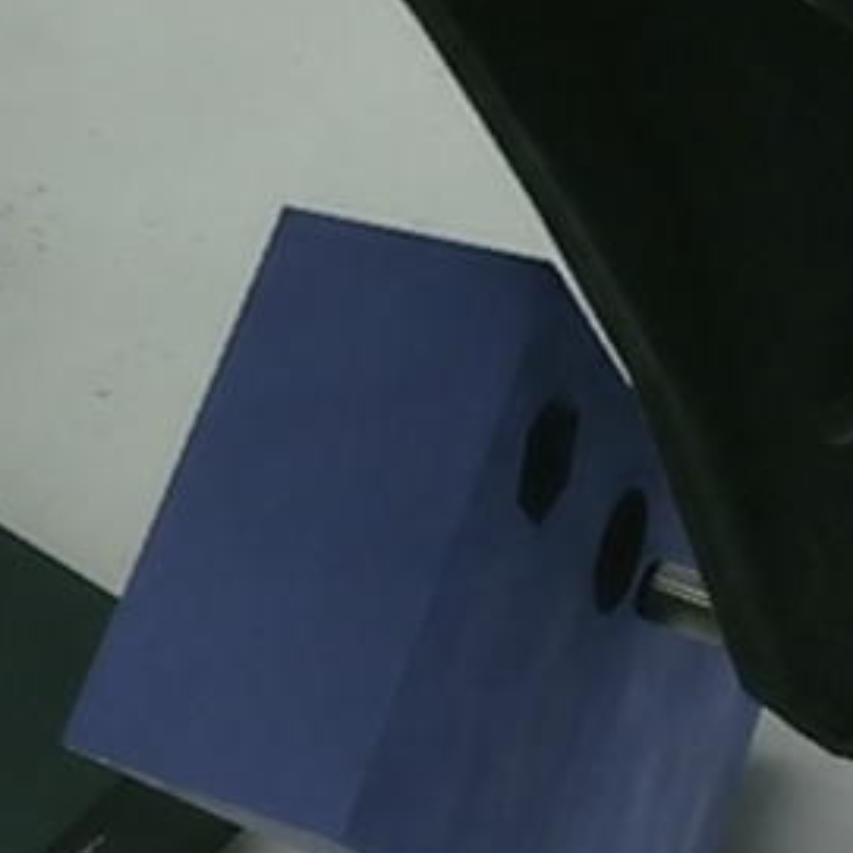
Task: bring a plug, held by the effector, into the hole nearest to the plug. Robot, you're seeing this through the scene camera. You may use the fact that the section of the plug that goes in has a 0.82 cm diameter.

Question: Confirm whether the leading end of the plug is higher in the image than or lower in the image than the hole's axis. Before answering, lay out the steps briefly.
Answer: Leading end at (645, 586), hole at (621, 550)
Gap along the axis ≈ 3.5 mm
Pushed straight in, it lands at (608, 576)
Its miss has a component of 28.9 px toward the bottom of the picture
Scale that way ≈ 11.19 px/mm
Offset = 28.9 / 11.19 = 2.6 mm
Answer: lower
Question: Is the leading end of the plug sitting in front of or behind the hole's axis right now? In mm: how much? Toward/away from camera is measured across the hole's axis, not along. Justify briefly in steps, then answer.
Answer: Leading end at (645, 586), hole at (621, 550)
Gap along the axis ≈ 3.5 mm
Pushed straight in, it lands at (608, 576)
Its miss has a component of 4.9 px toward the viewer
Scale that way ≈ 3.6 px/mm
Offset = 4.9 / 3.6 = 1.4 mm
Answer: in front, 1.4 mm
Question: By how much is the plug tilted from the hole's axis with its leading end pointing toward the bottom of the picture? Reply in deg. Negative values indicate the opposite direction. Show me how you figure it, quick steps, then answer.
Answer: Leading end at (645, 586)
10 mm back along its center line: (751, 624)
If it were straight, that would be at (752, 616)
The difference has a component of 8.1 px toward the bottom of the picture
At about 11.57 px/mm, that's 8.1 / 11.57 = 0.7 mm
Its back end leans asin(0.7 / 10) = 4° that way, so its leading end points toward the top of the picture
Answer: -4
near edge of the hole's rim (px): (600, 543)
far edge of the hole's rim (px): (641, 556)
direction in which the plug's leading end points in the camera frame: [-0.89, -0.31, 0.34]
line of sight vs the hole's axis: 71 degrees
